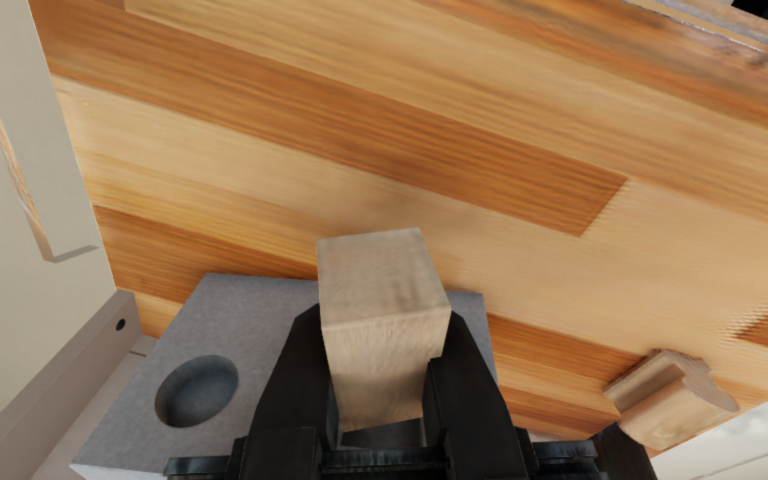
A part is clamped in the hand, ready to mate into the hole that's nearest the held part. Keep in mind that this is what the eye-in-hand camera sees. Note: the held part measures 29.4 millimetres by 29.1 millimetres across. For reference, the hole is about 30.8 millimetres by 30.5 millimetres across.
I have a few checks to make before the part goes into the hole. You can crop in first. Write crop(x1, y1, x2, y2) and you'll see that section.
crop(210, 140, 550, 480)
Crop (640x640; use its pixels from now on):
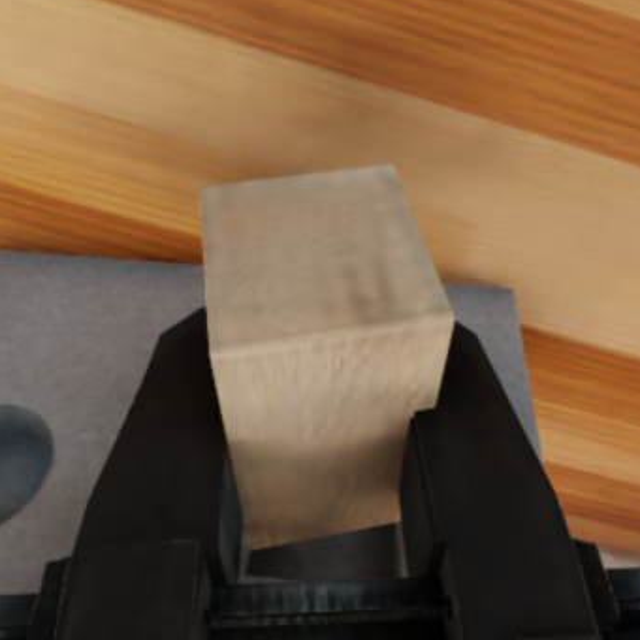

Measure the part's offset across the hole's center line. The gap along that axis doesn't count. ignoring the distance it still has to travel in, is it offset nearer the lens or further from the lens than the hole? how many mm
further from the lens, 2.1 mm

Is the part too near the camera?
No

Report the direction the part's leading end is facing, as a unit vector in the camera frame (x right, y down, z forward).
[-0.01, 0.73, 0.68]

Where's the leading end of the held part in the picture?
[316, 457]

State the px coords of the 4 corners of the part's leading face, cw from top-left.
[235, 401], [372, 379], [410, 521], [249, 553]

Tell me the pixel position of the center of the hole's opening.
[325, 501]

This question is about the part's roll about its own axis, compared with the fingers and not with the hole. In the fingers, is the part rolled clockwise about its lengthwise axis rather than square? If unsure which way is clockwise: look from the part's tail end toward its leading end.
No

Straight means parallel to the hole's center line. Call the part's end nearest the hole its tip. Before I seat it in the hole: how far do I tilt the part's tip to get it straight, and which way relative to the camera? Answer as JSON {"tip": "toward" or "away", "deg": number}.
{"tip": "toward", "deg": 5}

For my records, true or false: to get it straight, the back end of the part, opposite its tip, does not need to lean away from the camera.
False

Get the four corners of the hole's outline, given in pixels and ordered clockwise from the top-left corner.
[263, 426], [401, 439], [400, 591], [235, 574]

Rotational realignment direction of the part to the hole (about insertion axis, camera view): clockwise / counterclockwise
clockwise

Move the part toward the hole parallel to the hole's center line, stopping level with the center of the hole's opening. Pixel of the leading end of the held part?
[316, 491]

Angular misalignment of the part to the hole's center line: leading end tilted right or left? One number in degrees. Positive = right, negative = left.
0

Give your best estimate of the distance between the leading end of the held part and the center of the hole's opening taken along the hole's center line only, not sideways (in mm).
12.5
